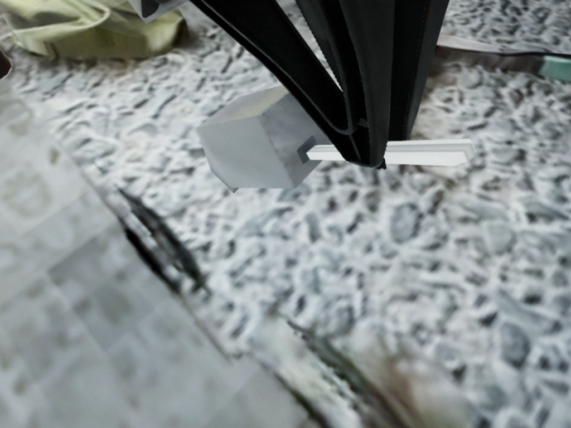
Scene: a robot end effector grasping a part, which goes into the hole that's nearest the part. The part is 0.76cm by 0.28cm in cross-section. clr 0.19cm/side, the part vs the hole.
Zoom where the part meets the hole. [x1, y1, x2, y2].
[270, 110, 370, 210]
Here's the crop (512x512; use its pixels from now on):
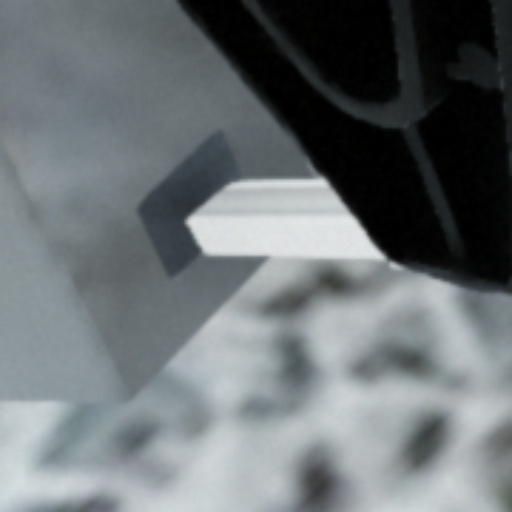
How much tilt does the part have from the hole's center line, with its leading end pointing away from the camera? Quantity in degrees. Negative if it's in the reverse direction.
14.0
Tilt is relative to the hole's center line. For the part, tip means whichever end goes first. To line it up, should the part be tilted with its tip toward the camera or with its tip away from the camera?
Tilt it 14.0° with its tip toward the camera.
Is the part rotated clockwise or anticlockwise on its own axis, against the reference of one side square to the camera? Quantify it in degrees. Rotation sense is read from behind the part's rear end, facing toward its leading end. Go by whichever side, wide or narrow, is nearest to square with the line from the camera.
35.0° anticlockwise
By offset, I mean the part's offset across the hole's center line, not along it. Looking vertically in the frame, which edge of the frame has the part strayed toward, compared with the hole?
The bottom edge
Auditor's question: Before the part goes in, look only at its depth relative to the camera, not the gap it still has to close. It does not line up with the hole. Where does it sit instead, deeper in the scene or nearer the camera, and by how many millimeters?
Deeper in the scene, 1 mm
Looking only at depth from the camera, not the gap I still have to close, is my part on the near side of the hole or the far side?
It's on the far side.
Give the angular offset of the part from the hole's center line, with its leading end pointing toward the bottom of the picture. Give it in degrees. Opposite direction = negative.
-2.3
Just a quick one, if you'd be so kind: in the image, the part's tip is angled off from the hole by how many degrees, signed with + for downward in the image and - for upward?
-2.3°
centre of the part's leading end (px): (215, 217)
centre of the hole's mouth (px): (195, 203)
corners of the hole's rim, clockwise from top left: (134, 206), (220, 126), (253, 200), (170, 282)
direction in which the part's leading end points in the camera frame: [-0.50, -0.14, 0.85]
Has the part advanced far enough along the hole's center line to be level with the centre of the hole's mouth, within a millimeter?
yes
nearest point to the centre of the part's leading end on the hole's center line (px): (204, 202)
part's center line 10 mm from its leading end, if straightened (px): (317, 209)
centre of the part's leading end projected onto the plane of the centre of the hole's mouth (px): (206, 218)
